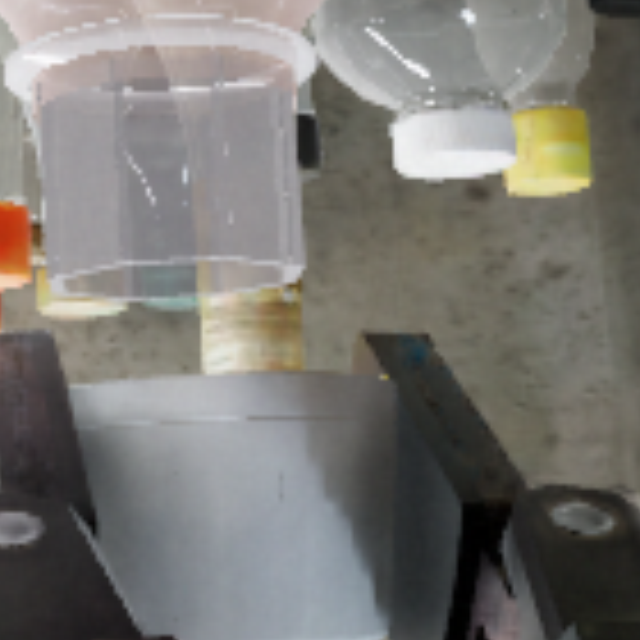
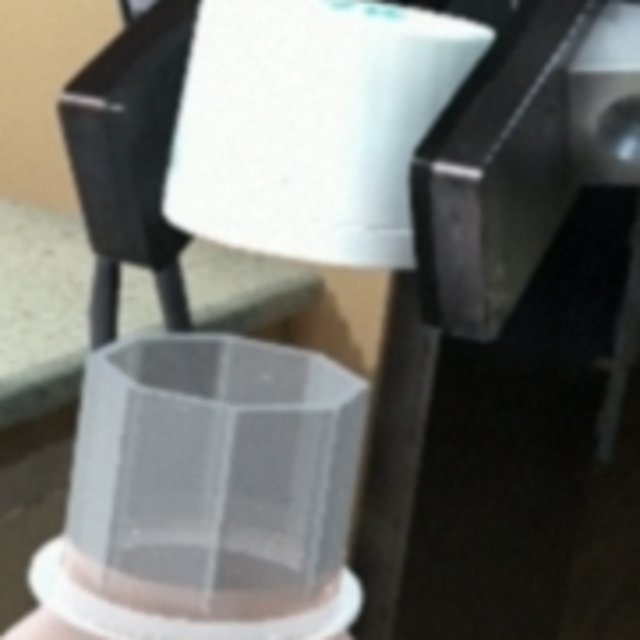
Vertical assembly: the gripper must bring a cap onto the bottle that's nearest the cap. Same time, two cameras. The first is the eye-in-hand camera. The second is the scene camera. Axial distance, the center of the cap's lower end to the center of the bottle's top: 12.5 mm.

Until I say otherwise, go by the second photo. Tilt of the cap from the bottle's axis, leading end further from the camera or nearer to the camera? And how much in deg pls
Nearer, 1 degree

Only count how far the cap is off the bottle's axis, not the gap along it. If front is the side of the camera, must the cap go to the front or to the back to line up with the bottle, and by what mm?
To the front, 11.7 mm.
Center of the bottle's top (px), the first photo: (174, 280)
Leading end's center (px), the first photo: (220, 390)
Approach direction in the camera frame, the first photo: [-0.03, -0.99, 0.13]
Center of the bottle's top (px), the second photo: (230, 369)
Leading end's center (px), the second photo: (323, 233)
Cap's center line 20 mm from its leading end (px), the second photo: (350, 41)
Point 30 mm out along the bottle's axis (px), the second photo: (273, 66)
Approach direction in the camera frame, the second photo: [-0.17, 0.97, 0.18]
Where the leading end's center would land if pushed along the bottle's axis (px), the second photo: (306, 349)
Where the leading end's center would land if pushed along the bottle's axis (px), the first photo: (212, 256)

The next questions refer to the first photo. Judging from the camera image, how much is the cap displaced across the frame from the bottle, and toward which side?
3.8 mm toward the right

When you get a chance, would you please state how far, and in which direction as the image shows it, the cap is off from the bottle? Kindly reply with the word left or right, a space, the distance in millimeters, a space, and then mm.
right 3.8 mm
